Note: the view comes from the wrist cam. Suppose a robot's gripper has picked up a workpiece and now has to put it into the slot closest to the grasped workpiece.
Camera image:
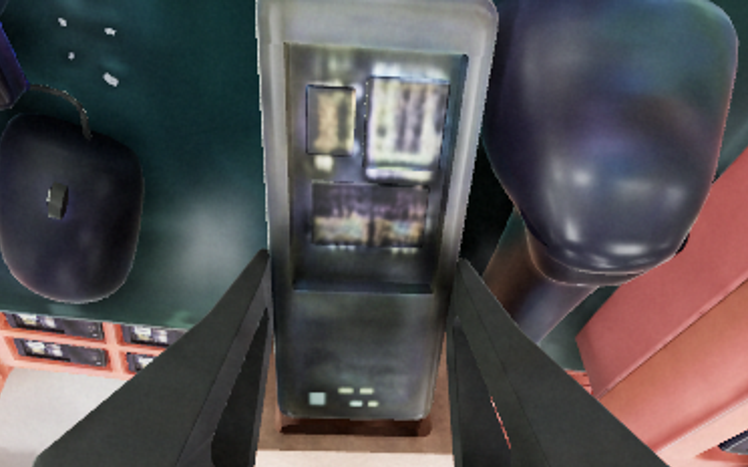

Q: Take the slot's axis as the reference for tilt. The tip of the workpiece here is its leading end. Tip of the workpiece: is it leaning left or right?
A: Right.
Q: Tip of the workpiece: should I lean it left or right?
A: Left.
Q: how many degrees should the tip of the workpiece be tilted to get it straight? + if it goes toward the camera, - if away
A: -17°
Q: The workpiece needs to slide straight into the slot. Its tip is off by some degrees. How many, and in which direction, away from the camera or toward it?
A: 17 degrees, toward the camera.
